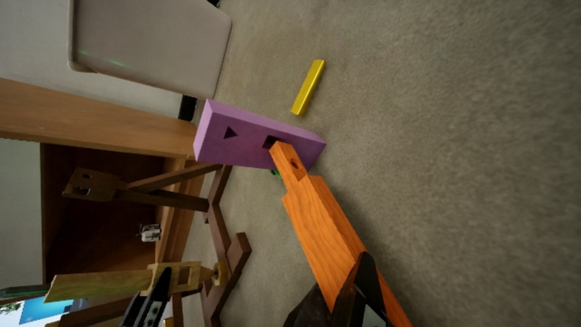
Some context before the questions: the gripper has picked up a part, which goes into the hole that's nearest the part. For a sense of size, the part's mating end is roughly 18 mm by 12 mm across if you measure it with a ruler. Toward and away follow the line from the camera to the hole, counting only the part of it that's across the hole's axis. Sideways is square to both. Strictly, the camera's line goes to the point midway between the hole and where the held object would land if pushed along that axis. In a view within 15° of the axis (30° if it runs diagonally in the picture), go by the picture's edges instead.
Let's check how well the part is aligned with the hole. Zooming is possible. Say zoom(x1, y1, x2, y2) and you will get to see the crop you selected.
zoom(230, 120, 340, 230)
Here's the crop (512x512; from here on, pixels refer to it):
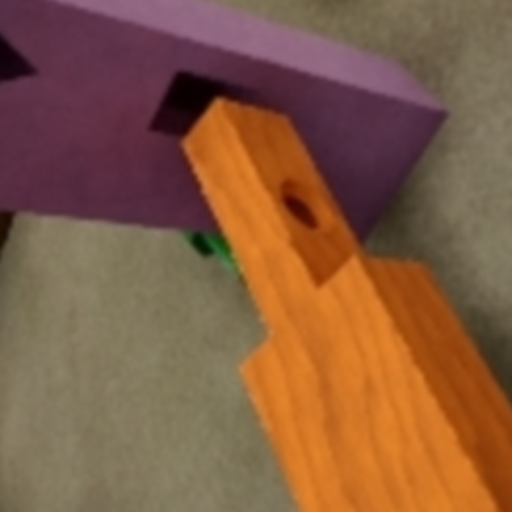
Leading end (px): (234, 128)
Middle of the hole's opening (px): (205, 110)
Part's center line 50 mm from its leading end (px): (351, 356)
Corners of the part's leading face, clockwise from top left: (216, 96), (287, 115), (251, 157), (180, 142)
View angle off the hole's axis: 41°
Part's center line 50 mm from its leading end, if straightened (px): (372, 315)
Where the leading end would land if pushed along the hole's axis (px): (227, 118)
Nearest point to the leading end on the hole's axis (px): (212, 120)

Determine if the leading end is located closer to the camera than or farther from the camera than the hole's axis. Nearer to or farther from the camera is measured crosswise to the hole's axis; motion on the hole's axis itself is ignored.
Farther

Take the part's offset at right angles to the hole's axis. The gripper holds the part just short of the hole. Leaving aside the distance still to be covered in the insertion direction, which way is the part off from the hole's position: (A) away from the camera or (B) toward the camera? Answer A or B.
A

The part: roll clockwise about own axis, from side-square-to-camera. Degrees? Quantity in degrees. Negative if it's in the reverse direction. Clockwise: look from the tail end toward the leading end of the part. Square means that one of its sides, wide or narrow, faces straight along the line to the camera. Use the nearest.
-35

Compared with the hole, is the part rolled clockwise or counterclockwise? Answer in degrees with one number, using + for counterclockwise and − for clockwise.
-4

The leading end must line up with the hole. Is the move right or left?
Left

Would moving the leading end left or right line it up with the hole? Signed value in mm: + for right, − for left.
-2.5

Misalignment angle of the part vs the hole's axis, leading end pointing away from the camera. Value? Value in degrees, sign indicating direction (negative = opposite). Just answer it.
-9

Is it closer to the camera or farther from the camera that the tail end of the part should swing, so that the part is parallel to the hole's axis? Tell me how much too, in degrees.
Closer, 9°

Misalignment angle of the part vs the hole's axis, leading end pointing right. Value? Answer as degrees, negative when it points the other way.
+7
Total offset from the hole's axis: 5.7 mm
